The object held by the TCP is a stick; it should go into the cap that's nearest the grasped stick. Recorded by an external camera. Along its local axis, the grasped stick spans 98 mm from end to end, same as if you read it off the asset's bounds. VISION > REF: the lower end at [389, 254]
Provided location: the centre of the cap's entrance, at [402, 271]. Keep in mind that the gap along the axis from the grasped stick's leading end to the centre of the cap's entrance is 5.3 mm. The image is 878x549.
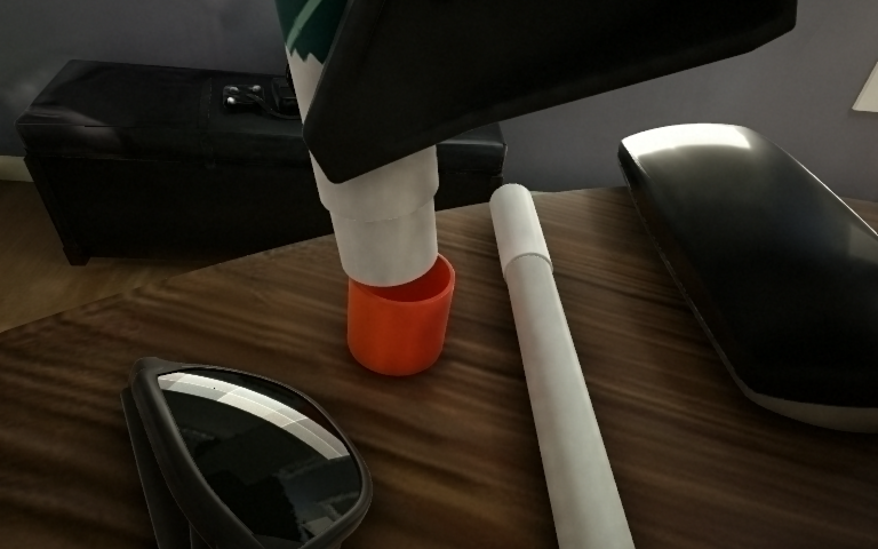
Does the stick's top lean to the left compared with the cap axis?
Yes

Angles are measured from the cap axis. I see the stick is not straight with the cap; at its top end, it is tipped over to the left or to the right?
It is tipped to the left.

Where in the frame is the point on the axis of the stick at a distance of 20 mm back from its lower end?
[378, 183]

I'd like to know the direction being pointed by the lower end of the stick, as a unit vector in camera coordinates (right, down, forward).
[0.06, 0.76, 0.65]

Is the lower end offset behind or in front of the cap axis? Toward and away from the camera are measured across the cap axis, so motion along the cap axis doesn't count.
In front

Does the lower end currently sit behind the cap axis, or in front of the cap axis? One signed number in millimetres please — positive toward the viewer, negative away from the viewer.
0.9

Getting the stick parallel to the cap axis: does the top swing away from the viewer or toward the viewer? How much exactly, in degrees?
Away, 4°

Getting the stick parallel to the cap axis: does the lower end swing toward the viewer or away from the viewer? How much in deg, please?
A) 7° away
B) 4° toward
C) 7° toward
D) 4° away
B

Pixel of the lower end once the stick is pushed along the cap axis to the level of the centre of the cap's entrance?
[388, 271]

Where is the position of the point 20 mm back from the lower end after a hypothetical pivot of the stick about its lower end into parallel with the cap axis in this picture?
[396, 181]

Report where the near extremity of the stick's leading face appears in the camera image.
[386, 286]

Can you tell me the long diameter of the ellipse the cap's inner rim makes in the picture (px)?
96 px

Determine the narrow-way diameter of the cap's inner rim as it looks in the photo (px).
57 px
